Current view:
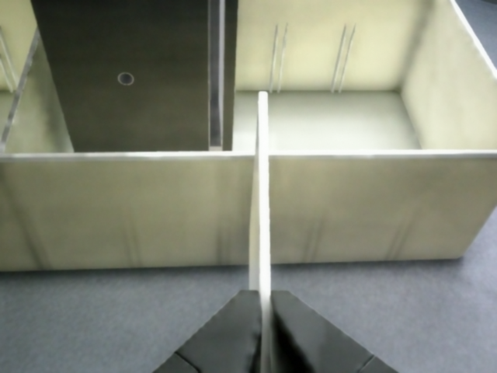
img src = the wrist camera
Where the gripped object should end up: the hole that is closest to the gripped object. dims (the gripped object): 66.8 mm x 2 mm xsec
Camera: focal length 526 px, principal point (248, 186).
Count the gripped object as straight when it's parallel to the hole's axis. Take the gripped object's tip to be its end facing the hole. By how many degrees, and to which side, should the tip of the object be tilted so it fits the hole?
4.8° to the left
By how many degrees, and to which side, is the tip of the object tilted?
4.8° to the right
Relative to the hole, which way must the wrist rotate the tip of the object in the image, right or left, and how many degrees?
Left, 4.8 degrees
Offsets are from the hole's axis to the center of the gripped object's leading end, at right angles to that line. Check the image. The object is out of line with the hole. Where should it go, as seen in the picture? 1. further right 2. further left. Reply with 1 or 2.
2
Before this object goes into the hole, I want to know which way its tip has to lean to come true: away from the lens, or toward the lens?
Away from the lens
